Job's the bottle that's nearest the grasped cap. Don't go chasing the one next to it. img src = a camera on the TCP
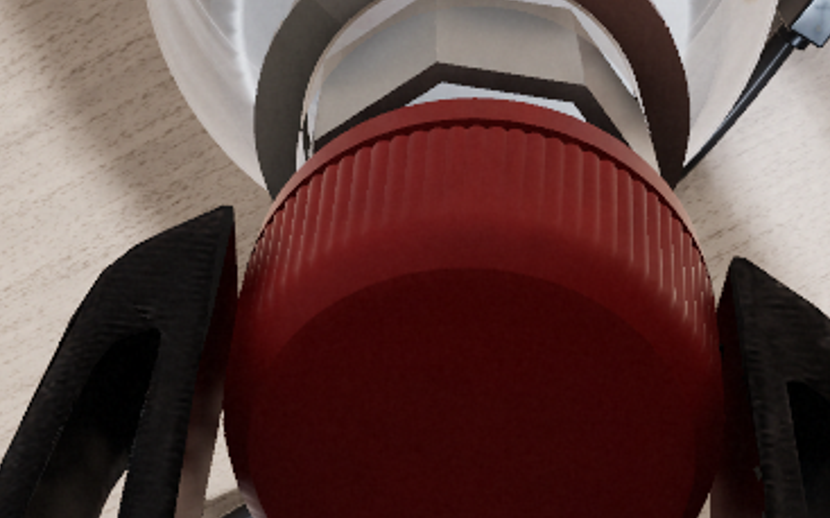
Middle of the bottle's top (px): x=477, y=231
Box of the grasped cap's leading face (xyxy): [248, 98, 709, 487]
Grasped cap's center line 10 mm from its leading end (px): x=472, y=390
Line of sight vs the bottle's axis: 29.4°
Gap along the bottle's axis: 4 mm
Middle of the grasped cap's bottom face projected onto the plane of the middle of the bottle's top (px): x=475, y=273

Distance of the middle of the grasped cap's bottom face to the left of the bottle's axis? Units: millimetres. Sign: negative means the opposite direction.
0

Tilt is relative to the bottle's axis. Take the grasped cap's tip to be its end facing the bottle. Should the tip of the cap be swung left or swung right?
It should be swung left.

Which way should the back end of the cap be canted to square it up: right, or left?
It should be canted right.

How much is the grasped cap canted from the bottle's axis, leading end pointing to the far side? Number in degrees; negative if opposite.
-0.2

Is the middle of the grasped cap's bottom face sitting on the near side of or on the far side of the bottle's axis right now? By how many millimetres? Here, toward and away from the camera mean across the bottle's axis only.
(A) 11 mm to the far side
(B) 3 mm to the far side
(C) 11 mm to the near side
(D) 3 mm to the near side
B

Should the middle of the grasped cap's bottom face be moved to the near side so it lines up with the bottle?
Yes
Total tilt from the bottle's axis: 3.1°
